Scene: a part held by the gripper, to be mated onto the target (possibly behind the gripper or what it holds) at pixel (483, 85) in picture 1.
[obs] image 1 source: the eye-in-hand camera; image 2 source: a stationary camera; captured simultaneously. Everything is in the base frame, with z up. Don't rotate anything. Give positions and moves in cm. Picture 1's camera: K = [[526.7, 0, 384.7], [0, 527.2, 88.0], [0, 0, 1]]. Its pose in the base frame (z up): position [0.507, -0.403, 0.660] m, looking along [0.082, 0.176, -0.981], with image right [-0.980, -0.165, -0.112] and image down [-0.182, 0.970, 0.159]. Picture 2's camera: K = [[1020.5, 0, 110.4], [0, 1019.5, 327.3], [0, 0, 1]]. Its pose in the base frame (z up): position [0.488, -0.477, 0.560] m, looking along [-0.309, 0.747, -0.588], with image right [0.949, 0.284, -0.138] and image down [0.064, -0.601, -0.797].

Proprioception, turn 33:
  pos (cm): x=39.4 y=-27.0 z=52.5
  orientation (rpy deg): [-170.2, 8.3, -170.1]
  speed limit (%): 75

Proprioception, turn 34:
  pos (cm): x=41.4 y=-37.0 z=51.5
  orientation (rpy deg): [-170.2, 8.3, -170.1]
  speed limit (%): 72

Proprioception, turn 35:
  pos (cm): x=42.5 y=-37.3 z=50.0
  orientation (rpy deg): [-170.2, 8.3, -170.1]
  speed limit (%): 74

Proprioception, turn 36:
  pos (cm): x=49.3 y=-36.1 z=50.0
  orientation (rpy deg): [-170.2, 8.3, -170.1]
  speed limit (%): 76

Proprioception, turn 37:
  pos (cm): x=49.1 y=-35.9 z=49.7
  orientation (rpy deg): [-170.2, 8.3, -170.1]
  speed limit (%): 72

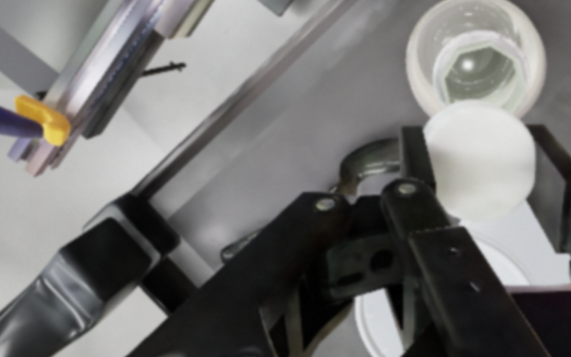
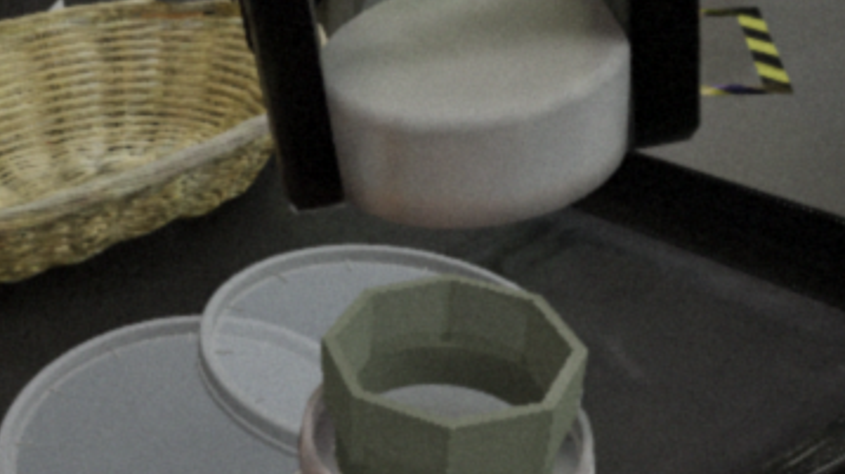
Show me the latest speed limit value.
72%
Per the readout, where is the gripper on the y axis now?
-35.9 cm
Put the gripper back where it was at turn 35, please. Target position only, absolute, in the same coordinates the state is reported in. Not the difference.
x=42.5 y=-37.3 z=50.0
